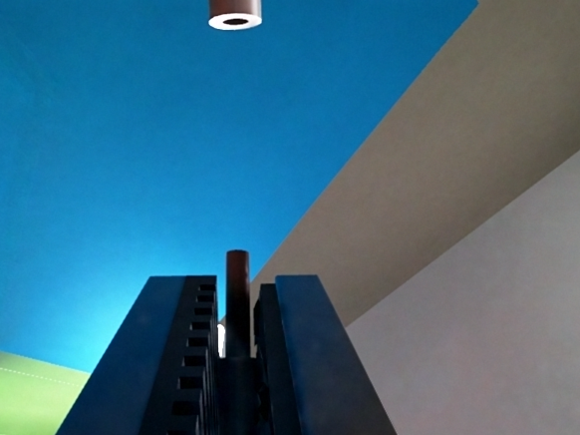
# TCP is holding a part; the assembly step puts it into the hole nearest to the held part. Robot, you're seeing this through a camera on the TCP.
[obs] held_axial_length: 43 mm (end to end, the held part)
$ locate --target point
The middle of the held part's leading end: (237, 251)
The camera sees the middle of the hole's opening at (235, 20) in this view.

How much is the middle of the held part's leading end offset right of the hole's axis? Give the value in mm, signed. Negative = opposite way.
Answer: 0.1
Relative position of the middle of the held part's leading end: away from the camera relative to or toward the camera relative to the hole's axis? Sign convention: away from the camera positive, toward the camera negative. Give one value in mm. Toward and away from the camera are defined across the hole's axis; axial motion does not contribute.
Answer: -2.6
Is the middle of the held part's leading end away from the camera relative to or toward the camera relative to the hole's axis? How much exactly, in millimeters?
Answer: 2.6 mm toward
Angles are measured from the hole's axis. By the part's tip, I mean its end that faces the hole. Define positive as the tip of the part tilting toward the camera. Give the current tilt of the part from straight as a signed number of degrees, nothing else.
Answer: -22
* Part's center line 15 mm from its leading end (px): (238, 361)
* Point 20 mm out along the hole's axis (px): (236, 193)
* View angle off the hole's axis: 74°
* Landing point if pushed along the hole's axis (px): (235, 13)
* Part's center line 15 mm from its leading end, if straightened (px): (238, 357)
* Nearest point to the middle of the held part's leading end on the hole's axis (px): (237, 249)
